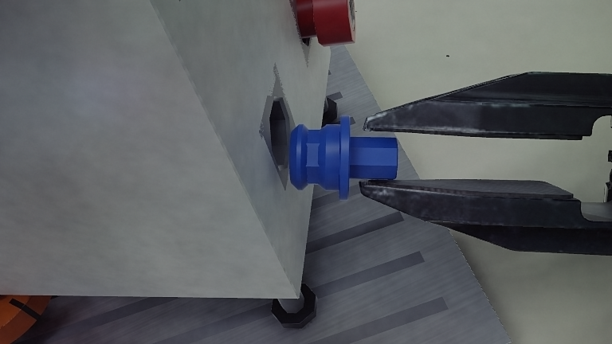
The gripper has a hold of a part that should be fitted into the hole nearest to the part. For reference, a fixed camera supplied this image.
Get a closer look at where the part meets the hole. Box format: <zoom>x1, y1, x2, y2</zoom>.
<zoom>250, 60, 450, 260</zoom>
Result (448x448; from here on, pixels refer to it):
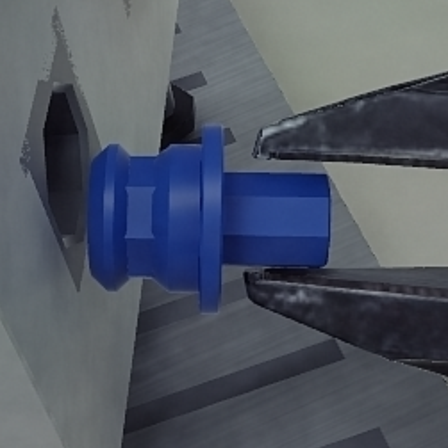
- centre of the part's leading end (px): [93, 217]
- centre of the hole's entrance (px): [67, 163]
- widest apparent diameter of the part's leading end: 140 px
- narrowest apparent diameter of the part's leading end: 13 px
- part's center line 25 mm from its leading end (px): [300, 220]
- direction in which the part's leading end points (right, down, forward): [-1.00, -0.02, 0.06]
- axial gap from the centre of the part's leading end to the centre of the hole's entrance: 0.49 cm
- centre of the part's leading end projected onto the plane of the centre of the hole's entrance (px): [54, 219]
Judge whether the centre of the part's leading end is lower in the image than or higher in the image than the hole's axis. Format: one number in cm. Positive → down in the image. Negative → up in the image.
0.69
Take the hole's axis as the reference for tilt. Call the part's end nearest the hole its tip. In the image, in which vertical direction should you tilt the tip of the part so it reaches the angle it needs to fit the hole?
Down
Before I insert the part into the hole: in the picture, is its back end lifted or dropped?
Dropped
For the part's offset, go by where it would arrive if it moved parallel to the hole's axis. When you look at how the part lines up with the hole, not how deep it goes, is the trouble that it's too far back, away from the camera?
No
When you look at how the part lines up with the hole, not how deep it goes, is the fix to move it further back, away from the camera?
Yes
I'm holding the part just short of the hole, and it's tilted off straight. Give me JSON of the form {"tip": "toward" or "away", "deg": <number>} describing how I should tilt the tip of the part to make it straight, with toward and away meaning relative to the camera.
{"tip": "away", "deg": 9.4}
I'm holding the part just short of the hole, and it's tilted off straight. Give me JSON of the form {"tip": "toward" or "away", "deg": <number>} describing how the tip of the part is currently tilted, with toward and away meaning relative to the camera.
{"tip": "toward", "deg": 9.4}
